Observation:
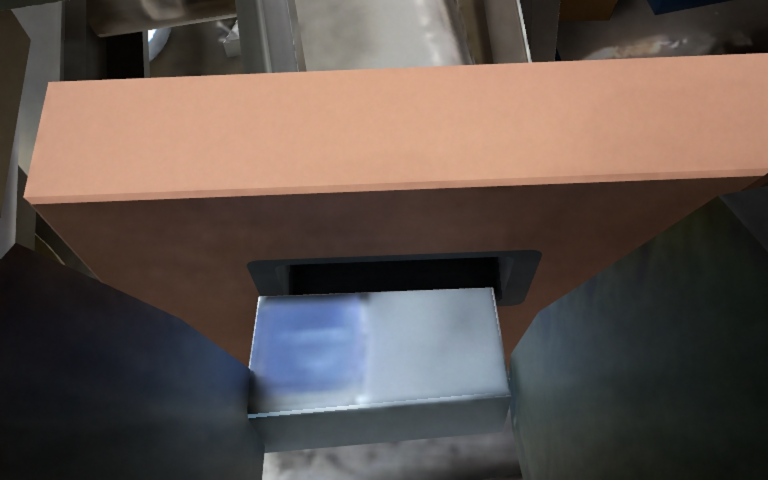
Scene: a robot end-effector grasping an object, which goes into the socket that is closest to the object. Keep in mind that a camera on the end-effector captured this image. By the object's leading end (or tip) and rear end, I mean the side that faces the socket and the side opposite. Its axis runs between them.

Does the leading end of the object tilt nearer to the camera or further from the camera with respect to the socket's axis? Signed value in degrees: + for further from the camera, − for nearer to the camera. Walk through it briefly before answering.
Leading end at (377,315)
10 mm back along its center line: (379,389)
If it were straight, that would be at (379,392)
The difference has a component of 2.6 px nearer to the camera
At about 2.23 px/mm, that's 2.6 / 2.23 = 1.2 mm
Its rear end leans asin(1.2 / 10) = 7° that way, so its leading end points further from the camera
Answer: +7
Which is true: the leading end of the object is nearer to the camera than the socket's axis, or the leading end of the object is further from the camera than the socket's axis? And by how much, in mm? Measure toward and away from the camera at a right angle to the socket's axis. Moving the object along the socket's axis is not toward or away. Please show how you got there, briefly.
Leading end at (377,315), socket at (394,284)
Gap along the axis ≈ 6.1 mm
Pushed straight in, it lands at (376,271)
Its miss has a component of 13.7 px nearer to the camera
Scale that way ≈ 3.01 px/mm
Offset = 13.7 / 3.01 = 4.6 mm
Answer: 4.6 mm nearer
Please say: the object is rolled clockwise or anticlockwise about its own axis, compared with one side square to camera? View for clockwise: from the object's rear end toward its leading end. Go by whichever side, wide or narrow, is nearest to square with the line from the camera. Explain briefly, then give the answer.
Across its leading end, its midline runs from (266,319) to (490,311)
Square to the camera, that would run from (265,317) to (489,313)
So it's rolled about 2° anticlockwise
Answer: Anticlockwise
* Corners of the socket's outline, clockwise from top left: (273,265), (515,256), (501,301), (289,310)
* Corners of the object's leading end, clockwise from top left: (256,292), (494,283), (486,335), (274,343)
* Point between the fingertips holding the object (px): (372,343)
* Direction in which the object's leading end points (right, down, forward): [-0.02, -0.83, 0.55]
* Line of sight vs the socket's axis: 67°
